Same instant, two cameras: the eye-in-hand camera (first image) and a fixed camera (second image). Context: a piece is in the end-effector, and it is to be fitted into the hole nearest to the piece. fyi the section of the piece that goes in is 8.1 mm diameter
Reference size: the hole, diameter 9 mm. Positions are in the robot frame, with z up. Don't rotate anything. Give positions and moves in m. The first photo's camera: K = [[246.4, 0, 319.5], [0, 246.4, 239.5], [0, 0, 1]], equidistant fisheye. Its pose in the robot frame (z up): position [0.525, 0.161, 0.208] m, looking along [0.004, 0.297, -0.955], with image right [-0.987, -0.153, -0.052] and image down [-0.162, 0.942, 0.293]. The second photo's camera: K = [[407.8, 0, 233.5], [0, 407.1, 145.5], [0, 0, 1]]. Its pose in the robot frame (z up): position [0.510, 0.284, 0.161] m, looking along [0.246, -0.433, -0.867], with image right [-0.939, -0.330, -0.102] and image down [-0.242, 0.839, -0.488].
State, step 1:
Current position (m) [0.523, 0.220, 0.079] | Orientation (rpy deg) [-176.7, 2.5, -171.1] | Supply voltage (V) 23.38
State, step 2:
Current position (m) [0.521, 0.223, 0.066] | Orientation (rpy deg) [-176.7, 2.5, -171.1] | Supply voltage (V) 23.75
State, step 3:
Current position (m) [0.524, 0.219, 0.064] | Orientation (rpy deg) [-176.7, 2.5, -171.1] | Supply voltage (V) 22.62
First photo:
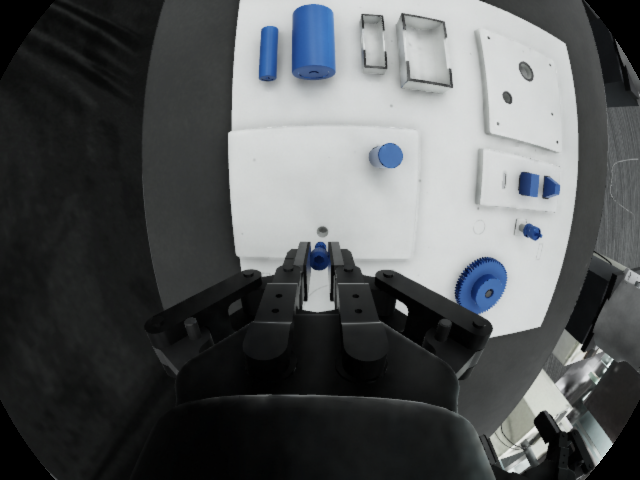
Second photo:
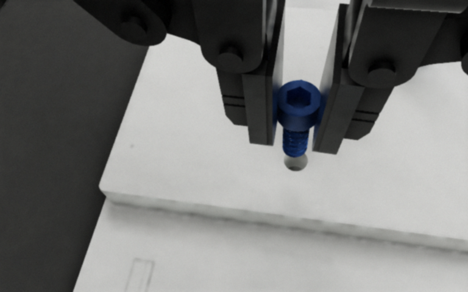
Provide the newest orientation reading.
[-176.7, 2.5, -171.1]

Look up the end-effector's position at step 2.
[0.521, 0.223, 0.066]

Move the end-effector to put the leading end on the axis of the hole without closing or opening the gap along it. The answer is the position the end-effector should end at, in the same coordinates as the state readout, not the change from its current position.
[0.525, 0.213, 0.064]
